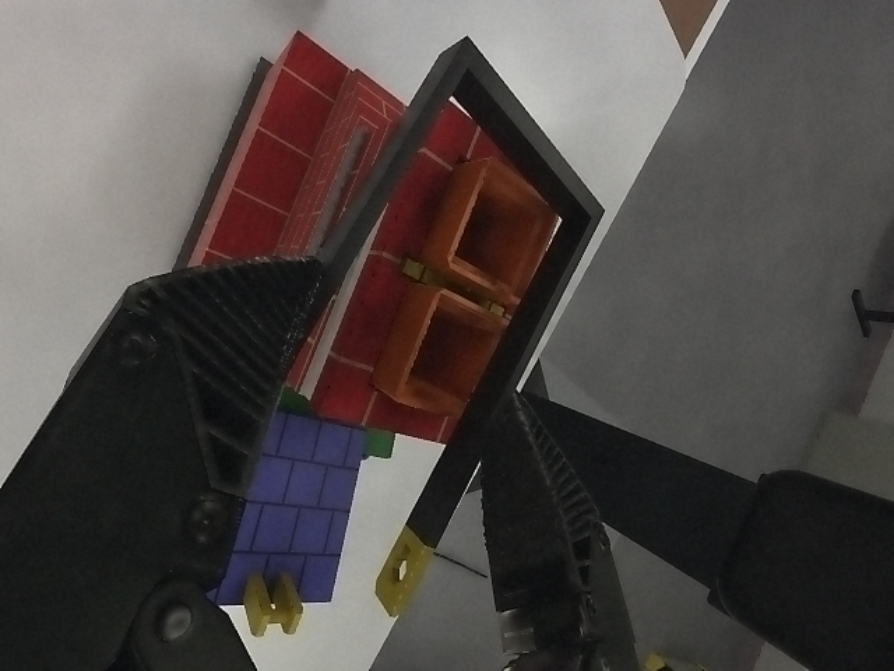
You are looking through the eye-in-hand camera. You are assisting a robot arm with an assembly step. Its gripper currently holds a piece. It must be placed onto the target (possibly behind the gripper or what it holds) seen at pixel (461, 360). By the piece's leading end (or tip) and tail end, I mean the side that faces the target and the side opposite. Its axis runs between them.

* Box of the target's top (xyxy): [391, 283, 521, 427]
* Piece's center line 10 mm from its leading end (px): (424, 347)
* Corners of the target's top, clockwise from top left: (437, 283), (521, 325), (482, 427), (391, 402)
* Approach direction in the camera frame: [-0.55, -0.18, 0.82]
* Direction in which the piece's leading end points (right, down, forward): [-0.55, -0.16, 0.82]
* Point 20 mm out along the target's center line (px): (496, 374)
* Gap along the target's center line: 5.8 mm
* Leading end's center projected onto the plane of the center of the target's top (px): (399, 338)
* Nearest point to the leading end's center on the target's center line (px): (470, 364)
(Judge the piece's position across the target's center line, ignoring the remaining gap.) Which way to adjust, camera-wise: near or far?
Far.
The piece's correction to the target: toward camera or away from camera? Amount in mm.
Away from camera, 27.2 mm.
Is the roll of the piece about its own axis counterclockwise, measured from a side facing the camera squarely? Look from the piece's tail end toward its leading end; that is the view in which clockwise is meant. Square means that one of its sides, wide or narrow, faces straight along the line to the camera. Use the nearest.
No
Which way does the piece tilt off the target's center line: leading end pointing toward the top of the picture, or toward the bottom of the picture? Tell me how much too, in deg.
1° down
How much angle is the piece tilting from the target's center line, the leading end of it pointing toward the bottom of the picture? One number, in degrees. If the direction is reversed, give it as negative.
1
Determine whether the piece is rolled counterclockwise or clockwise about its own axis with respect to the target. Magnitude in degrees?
9° clockwise
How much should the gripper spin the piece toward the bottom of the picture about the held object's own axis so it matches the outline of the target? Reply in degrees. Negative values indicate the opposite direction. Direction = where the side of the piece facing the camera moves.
9
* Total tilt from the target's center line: 1°
